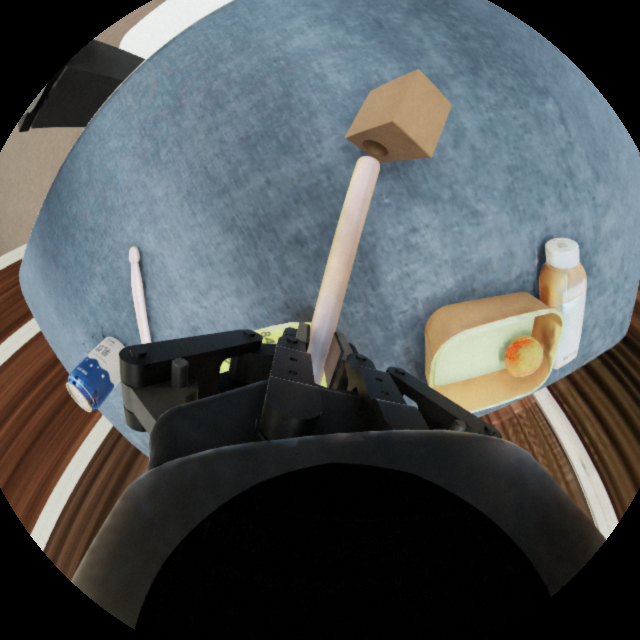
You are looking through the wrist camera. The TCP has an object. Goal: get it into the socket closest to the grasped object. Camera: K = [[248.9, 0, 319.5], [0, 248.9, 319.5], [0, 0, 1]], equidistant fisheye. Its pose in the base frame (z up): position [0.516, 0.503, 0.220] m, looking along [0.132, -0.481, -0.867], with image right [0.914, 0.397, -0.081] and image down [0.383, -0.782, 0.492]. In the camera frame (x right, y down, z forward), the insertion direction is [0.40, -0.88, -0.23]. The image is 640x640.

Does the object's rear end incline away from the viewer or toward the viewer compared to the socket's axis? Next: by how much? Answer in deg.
6° toward

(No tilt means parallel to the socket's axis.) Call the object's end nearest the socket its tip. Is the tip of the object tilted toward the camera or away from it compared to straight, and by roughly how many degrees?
Away from the camera, 6°

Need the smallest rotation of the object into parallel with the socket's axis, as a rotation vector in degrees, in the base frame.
[6, -2, -8]

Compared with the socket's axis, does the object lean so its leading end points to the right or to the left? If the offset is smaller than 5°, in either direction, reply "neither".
left

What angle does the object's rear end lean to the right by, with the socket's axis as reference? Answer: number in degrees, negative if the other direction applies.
+8

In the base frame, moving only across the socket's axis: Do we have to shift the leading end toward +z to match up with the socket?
yes
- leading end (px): [369, 159]
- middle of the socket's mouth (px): [375, 148]
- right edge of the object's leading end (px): [379, 163]
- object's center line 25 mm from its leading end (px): [360, 192]
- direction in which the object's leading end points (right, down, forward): [0.27, -0.95, -0.14]
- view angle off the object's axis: 59°
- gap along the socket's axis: 8.2 mm
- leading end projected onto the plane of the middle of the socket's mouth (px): [374, 150]
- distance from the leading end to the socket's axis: 3.4 mm
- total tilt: 10°
